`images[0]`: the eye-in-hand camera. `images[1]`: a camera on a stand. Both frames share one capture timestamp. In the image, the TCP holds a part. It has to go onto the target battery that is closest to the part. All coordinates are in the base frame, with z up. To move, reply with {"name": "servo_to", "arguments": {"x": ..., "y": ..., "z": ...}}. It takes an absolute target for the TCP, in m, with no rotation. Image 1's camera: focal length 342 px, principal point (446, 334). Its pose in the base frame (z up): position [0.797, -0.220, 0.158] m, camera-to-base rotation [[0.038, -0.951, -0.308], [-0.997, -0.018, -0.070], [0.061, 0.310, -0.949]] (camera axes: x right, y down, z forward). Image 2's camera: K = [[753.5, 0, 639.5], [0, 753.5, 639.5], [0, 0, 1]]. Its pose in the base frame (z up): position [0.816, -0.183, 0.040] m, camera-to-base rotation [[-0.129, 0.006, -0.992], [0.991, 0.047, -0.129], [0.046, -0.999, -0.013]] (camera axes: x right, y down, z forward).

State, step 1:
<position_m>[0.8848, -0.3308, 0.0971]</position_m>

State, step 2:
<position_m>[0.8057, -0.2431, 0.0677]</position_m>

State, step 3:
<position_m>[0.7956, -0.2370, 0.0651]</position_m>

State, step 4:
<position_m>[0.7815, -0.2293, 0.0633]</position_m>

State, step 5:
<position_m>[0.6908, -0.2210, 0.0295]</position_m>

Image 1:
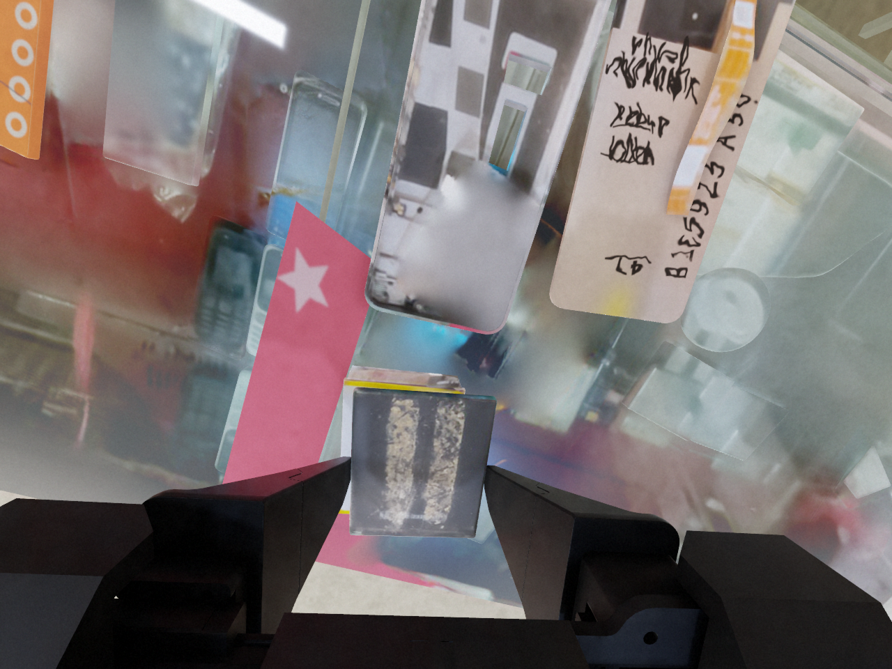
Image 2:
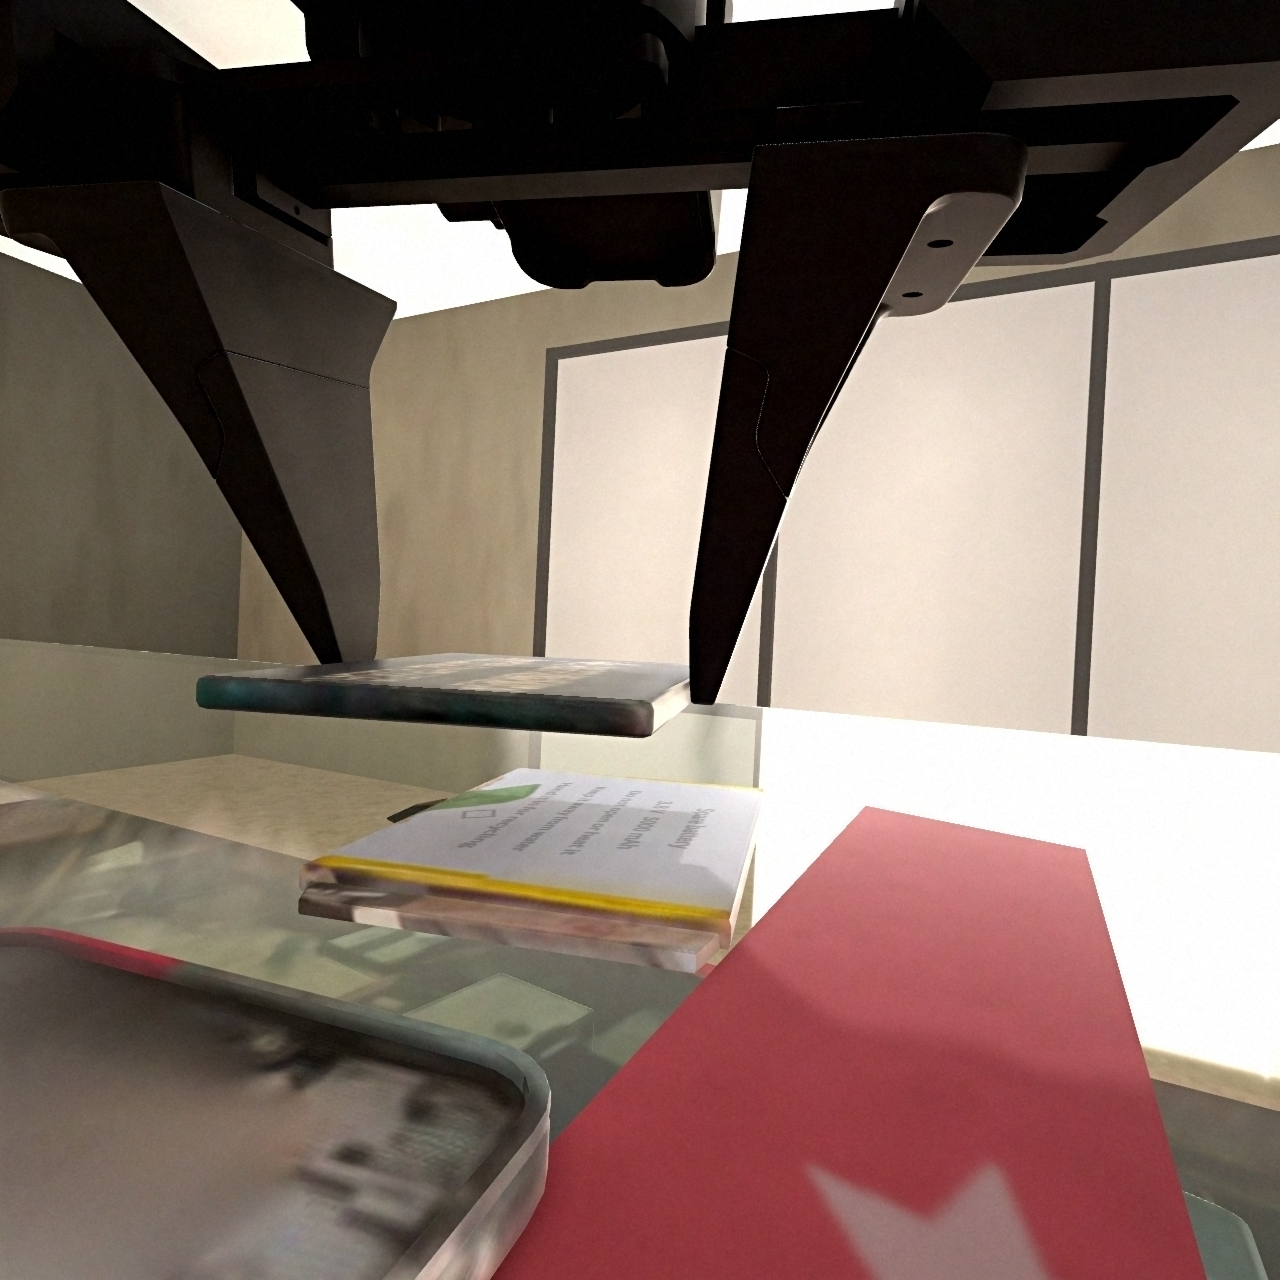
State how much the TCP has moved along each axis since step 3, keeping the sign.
[-0.1048, 0.0160, -0.0356]

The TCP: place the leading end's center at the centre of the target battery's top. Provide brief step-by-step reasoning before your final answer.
Now at [0.6908, -0.2210, 0.0295]
Move by [-0.0124, 0.0114, -0.0228]
x: 0.6908 - 0.0124 = 0.6784
y: -0.2210 + 0.0114 = -0.2096
z: 0.0295 - 0.0228 = 0.0067
=> {"name": "servo_to", "arguments": {"x": 0.6784, "y": -0.2096, "z": 0.0067}}

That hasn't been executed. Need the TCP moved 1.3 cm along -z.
{"name": "servo_to", "arguments": {"x": 0.6908, "y": -0.2210, "z": 0.0165}}
